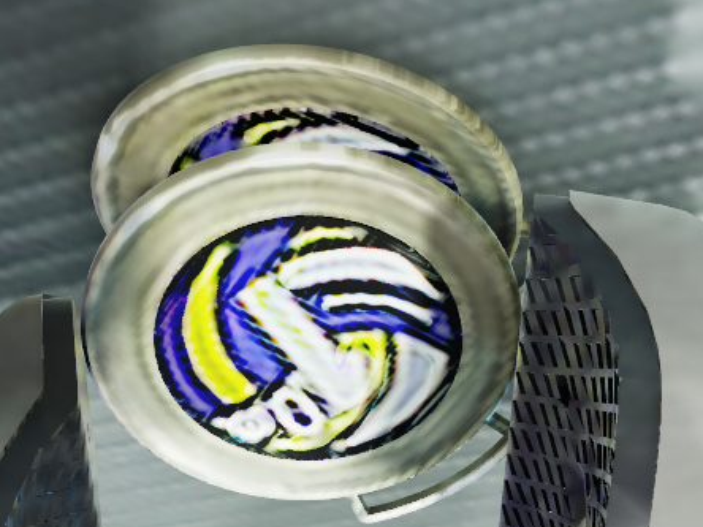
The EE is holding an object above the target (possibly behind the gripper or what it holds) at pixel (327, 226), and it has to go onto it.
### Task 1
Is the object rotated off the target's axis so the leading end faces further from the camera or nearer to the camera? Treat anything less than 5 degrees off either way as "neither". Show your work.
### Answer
If it were straight, the object would be seen about 54° from end-on
It's seen about 38° from end-on
Its rear end leans 54 - 38 = 16° nearer to the camera, so its leading end points further from the camera
Final answer: further

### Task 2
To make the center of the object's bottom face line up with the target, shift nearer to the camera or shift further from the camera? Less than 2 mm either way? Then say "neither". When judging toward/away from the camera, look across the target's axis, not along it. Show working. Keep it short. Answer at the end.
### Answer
Leading end at (317,344), target at (327,226)
Gap along the axis ≈ 9.6 mm
Pushed straight on, it lands at (328,263)
Its miss has a component of 36.1 px further from the camera
Scale that way ≈ 6.8 px/mm
Offset = 36.1 / 6.8 = 5.3 mm
Final answer: nearer

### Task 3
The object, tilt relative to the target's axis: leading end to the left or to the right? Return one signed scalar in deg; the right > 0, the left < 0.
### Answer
-4

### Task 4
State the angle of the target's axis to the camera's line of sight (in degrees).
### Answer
50 degrees

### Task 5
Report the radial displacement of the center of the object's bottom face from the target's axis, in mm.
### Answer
5.3 mm

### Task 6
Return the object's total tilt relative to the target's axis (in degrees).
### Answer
17 degrees
